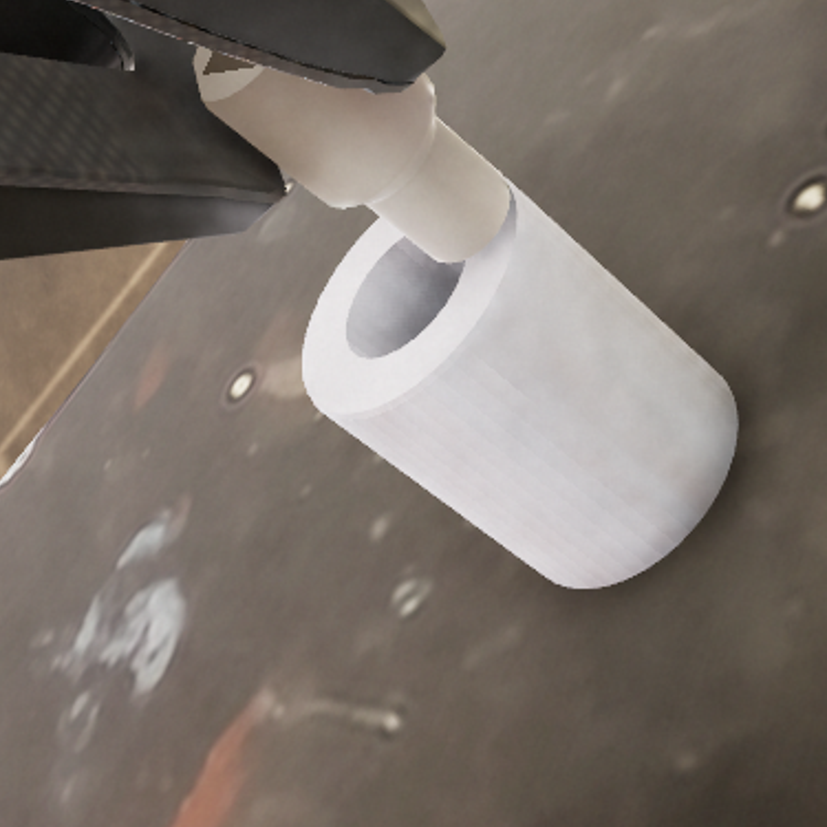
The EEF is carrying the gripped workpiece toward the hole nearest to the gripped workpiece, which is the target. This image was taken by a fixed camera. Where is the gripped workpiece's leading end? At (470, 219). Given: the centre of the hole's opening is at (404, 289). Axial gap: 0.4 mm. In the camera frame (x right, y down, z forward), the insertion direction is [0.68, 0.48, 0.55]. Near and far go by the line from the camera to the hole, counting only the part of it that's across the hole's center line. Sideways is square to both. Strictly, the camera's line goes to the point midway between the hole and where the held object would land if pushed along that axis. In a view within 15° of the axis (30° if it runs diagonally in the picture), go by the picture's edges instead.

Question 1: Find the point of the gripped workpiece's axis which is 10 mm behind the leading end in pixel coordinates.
(387, 149)
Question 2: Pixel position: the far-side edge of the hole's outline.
(376, 262)
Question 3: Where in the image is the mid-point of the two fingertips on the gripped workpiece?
(310, 79)
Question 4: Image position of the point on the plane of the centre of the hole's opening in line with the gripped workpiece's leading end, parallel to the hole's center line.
(474, 222)
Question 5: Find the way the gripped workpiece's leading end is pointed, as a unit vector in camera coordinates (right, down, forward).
[0.66, 0.41, 0.63]
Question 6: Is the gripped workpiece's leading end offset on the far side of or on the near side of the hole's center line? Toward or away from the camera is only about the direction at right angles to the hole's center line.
Near side
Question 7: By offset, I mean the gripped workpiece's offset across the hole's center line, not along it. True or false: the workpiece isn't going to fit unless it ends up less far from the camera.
False
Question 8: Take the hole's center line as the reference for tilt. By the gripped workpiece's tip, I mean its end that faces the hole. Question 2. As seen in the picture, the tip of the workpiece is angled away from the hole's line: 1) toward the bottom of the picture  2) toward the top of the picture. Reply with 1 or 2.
2
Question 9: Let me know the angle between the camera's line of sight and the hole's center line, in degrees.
60°
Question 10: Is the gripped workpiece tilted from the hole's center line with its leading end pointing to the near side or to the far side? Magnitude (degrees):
Far side, 6°
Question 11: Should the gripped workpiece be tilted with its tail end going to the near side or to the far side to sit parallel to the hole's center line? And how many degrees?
Far side, 6°
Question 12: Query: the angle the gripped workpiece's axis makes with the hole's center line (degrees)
6°
